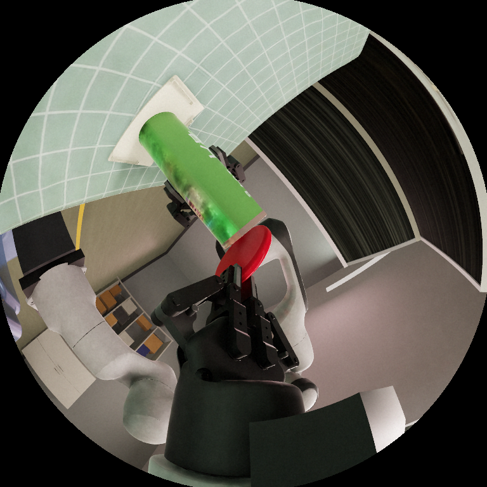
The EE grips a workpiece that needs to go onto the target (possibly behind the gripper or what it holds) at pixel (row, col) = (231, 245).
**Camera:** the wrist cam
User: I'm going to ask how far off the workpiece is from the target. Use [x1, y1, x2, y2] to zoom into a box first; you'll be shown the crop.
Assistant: [170, 190, 290, 310]
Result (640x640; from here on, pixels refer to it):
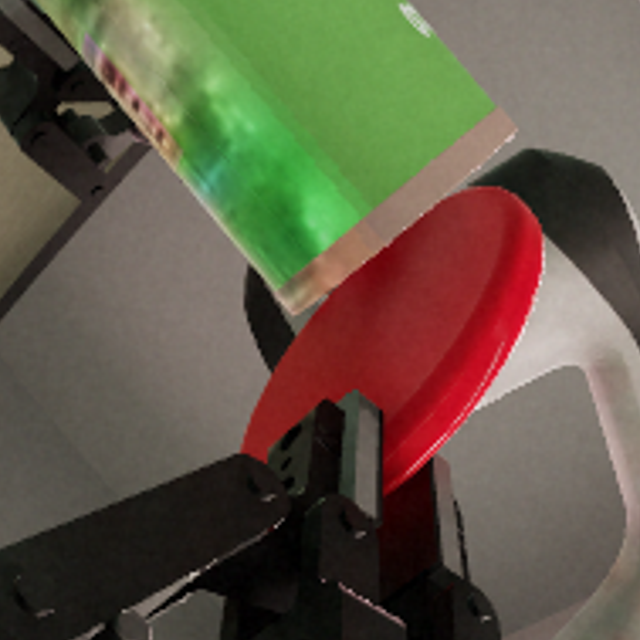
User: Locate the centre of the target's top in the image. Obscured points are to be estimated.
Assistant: (405, 222)
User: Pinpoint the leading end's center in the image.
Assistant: (362, 335)
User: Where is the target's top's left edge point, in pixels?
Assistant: (292, 317)
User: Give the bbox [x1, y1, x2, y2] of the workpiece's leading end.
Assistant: [233, 182, 511, 505]
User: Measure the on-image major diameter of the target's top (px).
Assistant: 294
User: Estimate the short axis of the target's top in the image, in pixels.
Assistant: 11
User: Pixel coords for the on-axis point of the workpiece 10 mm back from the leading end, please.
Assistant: (392, 360)
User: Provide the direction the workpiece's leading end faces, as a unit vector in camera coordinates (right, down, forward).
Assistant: [-0.72, -0.62, -0.32]
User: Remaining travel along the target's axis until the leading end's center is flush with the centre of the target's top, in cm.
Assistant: 1.45 cm
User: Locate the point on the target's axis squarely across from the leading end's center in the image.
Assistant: (445, 270)
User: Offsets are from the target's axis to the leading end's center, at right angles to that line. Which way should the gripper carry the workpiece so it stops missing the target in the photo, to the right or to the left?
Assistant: It should carry it to the right.
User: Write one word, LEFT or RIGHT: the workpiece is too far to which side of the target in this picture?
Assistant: LEFT
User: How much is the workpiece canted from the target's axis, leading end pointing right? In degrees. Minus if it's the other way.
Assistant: -9
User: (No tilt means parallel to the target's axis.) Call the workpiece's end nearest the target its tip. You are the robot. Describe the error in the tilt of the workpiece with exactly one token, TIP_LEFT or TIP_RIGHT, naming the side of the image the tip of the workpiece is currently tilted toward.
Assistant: TIP_LEFT
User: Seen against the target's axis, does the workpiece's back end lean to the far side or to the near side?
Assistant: far side
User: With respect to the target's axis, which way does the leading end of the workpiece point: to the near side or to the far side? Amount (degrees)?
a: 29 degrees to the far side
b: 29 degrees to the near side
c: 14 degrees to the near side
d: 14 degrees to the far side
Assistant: c
